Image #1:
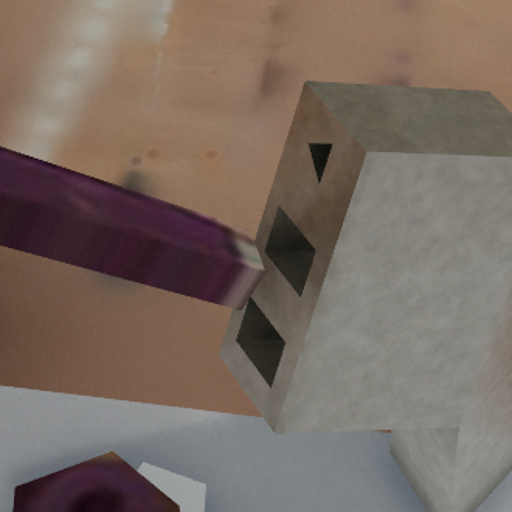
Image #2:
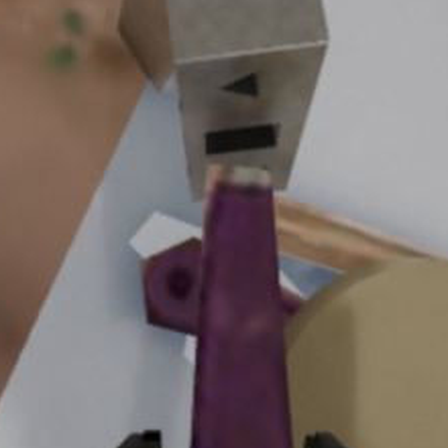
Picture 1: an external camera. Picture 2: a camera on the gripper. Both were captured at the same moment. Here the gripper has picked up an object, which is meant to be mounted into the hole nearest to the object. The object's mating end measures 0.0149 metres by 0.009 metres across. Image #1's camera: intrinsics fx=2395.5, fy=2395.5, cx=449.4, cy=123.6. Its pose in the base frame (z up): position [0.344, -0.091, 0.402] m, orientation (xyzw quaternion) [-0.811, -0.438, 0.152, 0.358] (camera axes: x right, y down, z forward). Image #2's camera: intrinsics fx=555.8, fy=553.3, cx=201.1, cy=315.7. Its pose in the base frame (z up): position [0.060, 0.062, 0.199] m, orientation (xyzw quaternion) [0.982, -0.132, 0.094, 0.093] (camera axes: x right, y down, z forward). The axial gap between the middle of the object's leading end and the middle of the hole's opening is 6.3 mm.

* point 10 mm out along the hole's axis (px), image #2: (248, 182)
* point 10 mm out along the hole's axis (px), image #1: (241, 250)
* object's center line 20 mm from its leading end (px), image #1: (152, 241)
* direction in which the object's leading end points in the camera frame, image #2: [0.02, -0.92, 0.39]
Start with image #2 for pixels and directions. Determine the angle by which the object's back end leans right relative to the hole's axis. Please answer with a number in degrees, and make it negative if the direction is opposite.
-6
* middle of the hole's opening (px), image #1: (289, 251)
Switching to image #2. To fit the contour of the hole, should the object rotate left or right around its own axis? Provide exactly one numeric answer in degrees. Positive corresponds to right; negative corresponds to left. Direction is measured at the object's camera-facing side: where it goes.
-5
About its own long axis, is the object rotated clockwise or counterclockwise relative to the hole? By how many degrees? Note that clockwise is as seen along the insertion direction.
5° clockwise
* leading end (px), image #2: (236, 178)
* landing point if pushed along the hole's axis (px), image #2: (233, 152)
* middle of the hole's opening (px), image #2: (241, 139)
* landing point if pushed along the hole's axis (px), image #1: (277, 270)
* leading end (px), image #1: (247, 270)
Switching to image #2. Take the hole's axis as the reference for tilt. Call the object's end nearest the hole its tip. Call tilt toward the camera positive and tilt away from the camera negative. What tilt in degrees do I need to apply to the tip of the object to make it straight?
+13°
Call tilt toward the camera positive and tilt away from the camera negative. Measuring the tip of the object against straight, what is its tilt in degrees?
-13°
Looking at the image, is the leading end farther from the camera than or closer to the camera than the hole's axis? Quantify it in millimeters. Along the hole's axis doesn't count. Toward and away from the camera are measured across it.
5.1 mm farther
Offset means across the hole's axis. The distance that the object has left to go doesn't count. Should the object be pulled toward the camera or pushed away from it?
pulled
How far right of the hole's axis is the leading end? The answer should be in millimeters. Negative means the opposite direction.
-2.3
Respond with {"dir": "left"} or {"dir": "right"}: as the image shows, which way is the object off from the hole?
{"dir": "left"}
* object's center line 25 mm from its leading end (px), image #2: (237, 278)
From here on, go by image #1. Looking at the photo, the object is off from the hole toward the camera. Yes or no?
No
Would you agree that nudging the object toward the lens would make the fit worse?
No
